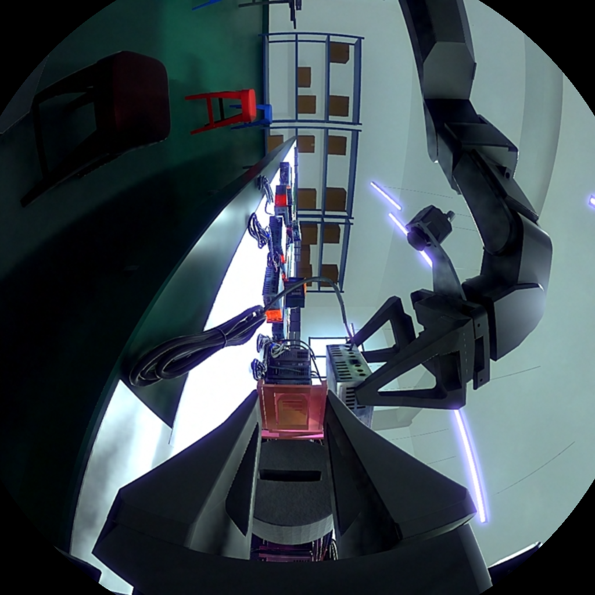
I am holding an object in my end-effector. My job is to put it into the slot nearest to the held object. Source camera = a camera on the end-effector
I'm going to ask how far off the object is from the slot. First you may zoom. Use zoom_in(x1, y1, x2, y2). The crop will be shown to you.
zoom_in(210, 350, 410, 550)
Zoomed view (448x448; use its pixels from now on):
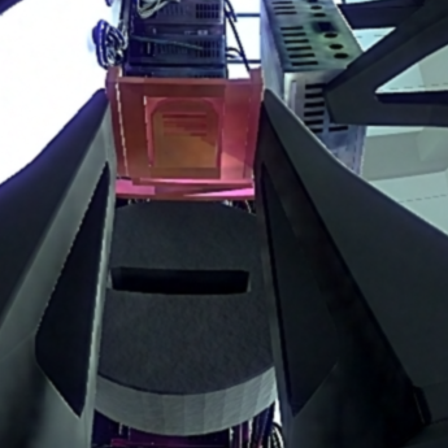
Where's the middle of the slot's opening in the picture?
(178, 281)
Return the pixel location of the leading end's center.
(186, 193)
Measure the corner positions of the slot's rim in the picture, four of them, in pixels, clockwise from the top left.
(110, 265), (248, 269), (251, 294), (105, 290)
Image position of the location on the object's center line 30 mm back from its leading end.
(184, 99)
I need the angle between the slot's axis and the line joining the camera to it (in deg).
38°
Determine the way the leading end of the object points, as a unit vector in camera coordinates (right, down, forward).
[0.00, 0.94, 0.34]
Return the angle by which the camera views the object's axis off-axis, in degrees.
37°
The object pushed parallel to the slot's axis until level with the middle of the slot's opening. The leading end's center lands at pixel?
(186, 282)
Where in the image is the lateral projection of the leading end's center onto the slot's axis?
(177, 193)
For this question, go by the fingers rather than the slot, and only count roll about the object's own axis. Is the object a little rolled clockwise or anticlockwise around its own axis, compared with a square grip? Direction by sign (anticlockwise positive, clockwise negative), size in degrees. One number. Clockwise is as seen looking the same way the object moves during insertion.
-2
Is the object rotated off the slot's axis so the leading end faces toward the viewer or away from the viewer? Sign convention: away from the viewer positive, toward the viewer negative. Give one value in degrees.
11
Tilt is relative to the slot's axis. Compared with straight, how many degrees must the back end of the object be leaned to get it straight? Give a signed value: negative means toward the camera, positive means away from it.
+11°
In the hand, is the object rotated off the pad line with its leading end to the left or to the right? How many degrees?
Right, 1°
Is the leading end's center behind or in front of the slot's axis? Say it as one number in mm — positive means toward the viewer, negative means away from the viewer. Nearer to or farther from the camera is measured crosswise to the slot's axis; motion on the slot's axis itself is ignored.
0.2
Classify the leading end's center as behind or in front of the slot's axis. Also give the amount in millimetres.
In front, 0.2 mm
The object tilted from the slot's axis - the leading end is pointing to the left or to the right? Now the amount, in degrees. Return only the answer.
0°
